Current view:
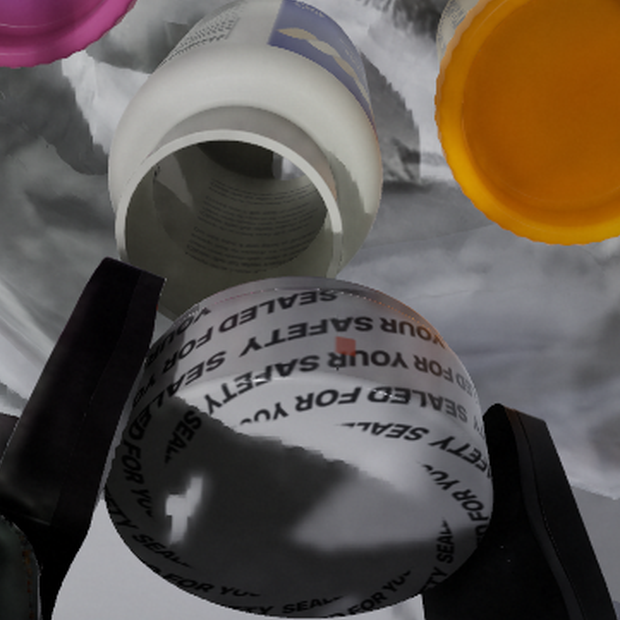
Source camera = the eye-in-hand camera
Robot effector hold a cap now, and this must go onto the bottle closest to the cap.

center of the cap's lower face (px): (303,405)
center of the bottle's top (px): (227,241)
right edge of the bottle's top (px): (343,258)
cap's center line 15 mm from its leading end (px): (297,504)
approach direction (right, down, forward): [0.05, -0.44, 0.89]
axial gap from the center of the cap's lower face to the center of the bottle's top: 26 mm
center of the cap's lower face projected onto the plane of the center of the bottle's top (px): (308,291)
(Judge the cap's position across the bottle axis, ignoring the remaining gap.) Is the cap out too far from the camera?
Yes
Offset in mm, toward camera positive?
-6 mm
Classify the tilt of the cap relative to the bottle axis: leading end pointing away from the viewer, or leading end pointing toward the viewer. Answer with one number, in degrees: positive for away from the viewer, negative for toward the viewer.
-5
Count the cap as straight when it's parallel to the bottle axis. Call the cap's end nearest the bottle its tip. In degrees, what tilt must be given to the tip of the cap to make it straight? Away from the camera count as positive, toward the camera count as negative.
+5°
